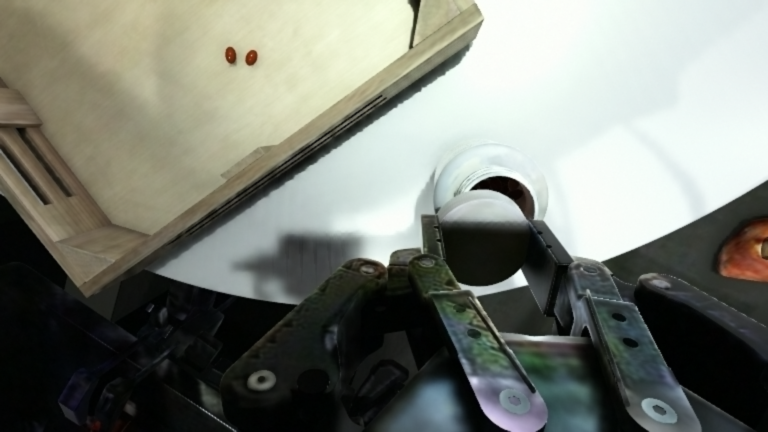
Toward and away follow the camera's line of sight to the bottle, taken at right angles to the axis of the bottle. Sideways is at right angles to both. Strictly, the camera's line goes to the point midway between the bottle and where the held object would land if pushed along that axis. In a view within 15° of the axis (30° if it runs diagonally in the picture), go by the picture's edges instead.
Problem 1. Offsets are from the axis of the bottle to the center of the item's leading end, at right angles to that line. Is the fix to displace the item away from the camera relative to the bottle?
No

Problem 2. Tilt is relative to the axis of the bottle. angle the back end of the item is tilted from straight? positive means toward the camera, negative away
-11.2°

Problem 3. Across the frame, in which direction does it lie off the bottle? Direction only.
left

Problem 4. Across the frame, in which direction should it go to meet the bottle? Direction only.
right

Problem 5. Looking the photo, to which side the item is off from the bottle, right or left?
Left
